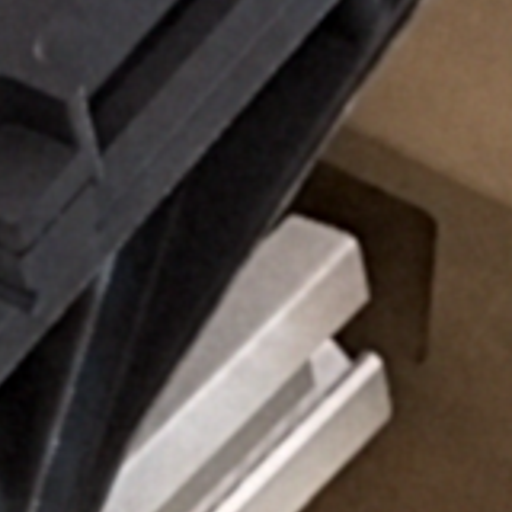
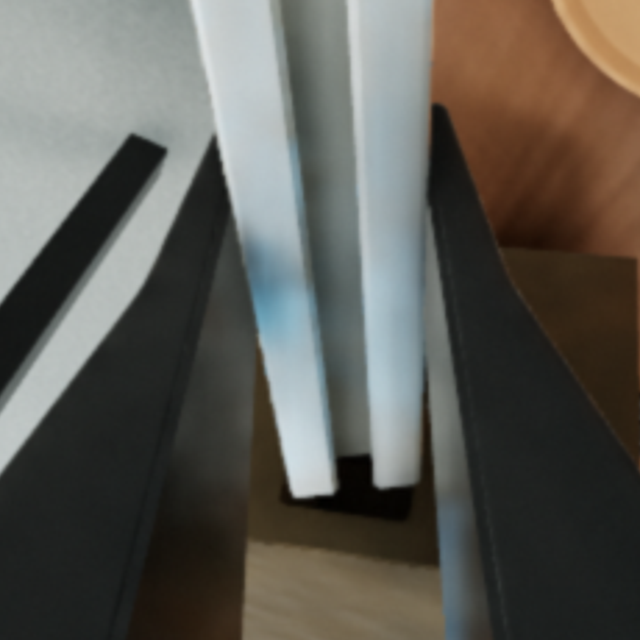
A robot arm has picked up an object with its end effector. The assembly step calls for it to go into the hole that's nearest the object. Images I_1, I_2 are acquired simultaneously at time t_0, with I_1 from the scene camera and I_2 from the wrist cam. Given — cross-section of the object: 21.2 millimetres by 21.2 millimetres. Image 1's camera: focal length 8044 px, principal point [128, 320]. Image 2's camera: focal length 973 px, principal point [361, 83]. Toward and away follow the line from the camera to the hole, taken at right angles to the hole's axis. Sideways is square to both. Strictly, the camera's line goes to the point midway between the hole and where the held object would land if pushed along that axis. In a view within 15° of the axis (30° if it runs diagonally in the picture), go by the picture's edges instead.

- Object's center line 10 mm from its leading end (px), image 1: [210, 363]
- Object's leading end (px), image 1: [278, 296]
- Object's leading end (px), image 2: [350, 427]

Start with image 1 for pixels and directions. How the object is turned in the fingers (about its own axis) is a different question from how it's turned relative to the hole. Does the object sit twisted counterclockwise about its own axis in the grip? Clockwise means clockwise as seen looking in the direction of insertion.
Yes
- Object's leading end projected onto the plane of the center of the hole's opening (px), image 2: [355, 451]
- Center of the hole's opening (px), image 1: [323, 239]
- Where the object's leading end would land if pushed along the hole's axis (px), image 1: [322, 238]

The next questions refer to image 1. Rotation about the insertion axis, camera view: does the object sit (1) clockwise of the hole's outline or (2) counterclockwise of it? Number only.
2
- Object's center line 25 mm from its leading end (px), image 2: [343, 352]
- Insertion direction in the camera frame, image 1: [0.52, -0.68, 0.52]
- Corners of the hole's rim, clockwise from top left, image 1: [218, 108], [438, 216], [426, 369], [211, 262]

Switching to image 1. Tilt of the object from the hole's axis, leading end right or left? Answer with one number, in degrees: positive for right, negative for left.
6.8

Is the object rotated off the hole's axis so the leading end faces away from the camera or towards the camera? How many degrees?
2.2 deg away
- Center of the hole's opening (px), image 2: [355, 450]
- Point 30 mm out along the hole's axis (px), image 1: [146, 473]
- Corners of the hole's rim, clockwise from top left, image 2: [308, 386], [428, 400], [408, 522], [277, 503]
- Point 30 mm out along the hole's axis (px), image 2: [332, 348]
